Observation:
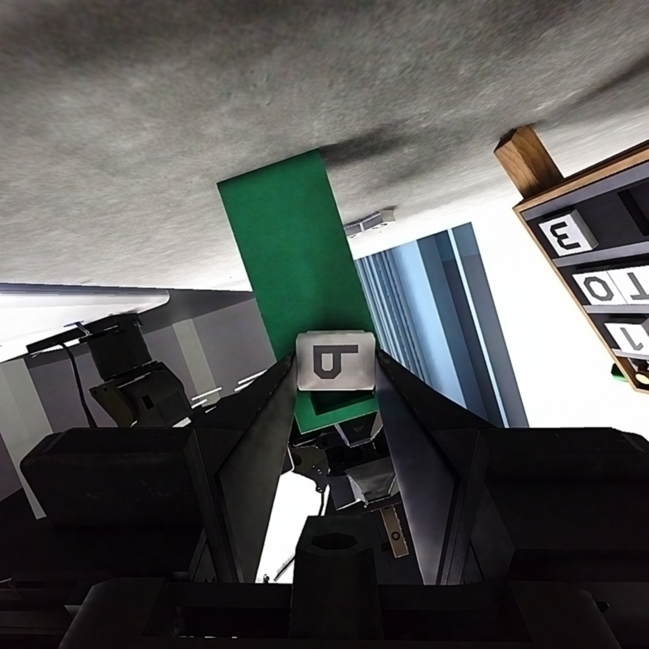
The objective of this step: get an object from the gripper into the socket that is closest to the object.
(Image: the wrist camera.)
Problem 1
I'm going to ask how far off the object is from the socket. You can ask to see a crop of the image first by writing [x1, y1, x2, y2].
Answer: [260, 250, 460, 450]
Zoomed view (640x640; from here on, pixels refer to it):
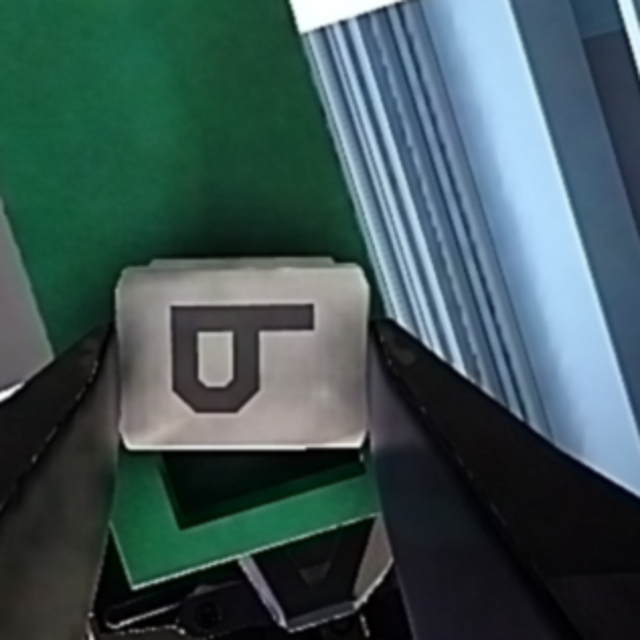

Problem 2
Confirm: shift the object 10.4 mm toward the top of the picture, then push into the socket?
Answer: Not yet. That move goes the wrong way. Turn the object 17° anticlockwise, as seen from its tail end. Shift the object 10.4 mm toward the bottom of the picture. Then push it straight in.

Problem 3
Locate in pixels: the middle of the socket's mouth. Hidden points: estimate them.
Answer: (244, 414)

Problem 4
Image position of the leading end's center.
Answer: (242, 342)

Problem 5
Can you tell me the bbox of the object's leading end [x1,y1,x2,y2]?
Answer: [151, 256, 333, 426]

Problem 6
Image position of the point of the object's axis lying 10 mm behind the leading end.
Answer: (242, 357)

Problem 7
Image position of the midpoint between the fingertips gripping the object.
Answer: (242, 362)

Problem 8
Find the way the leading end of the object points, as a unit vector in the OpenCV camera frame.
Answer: [0.03, -0.09, 1.00]

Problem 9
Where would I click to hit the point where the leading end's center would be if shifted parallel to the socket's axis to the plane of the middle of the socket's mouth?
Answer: (242, 337)
